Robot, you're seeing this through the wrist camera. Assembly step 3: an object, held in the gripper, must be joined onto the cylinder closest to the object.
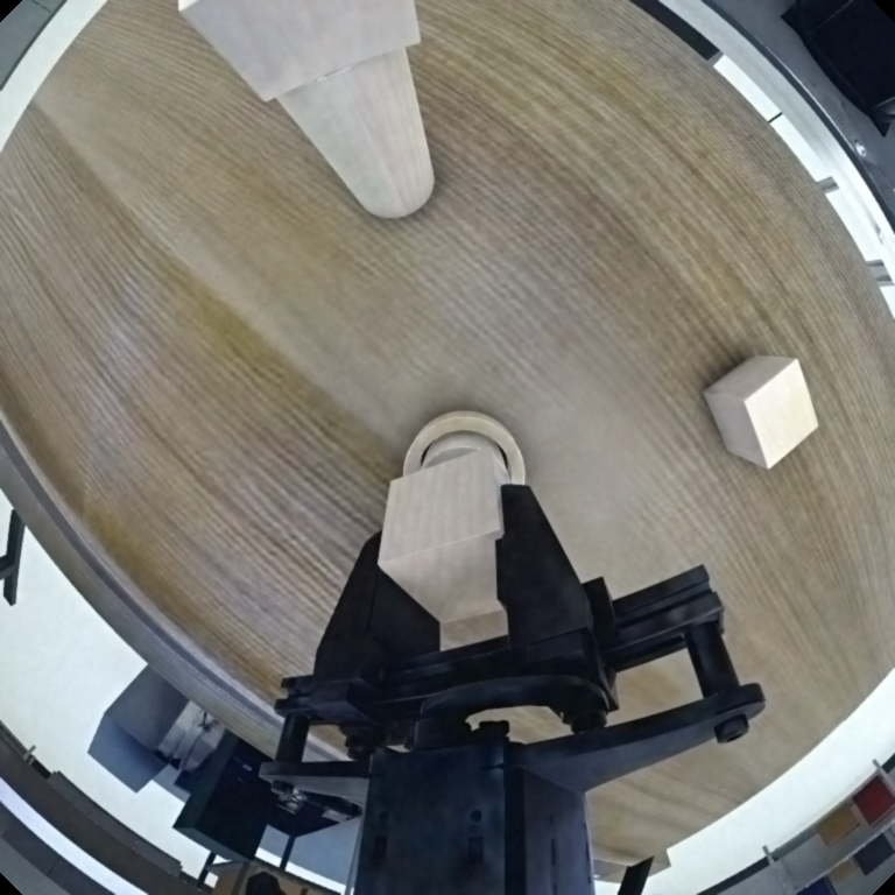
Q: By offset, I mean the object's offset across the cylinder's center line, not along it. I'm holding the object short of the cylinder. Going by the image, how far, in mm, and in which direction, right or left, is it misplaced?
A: 1 mm, left
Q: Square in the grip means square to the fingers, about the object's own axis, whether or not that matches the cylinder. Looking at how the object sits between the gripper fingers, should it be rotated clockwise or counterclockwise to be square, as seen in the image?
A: Counterclockwise
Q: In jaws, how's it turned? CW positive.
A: +5°
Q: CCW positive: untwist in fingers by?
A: +5°
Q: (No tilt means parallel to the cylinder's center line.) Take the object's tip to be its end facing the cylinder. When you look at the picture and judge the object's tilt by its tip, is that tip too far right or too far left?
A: The tip is too far left.
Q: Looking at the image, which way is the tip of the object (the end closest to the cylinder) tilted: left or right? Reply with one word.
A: left
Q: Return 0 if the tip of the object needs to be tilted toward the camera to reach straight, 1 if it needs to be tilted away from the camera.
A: 1
